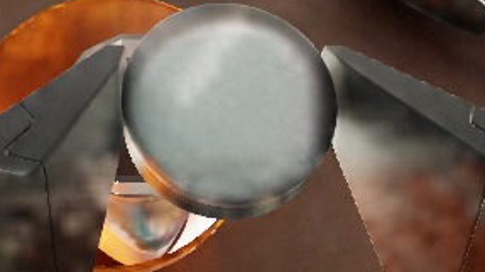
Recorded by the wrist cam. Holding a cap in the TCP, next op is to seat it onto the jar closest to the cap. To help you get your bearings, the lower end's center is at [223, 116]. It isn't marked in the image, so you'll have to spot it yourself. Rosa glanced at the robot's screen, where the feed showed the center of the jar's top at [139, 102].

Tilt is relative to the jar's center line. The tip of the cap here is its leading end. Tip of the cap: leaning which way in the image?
Right
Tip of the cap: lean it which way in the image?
Left
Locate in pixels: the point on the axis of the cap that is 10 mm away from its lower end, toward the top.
[228, 96]
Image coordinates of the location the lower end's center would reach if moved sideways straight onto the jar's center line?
[139, 94]
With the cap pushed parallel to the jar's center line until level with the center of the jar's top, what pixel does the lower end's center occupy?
[219, 123]
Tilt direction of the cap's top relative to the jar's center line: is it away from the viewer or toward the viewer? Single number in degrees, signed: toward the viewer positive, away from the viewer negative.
1.4
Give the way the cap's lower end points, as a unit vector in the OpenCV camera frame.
[-0.02, 0.55, 0.84]
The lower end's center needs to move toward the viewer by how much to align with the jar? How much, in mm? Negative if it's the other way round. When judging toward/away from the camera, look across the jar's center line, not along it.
0
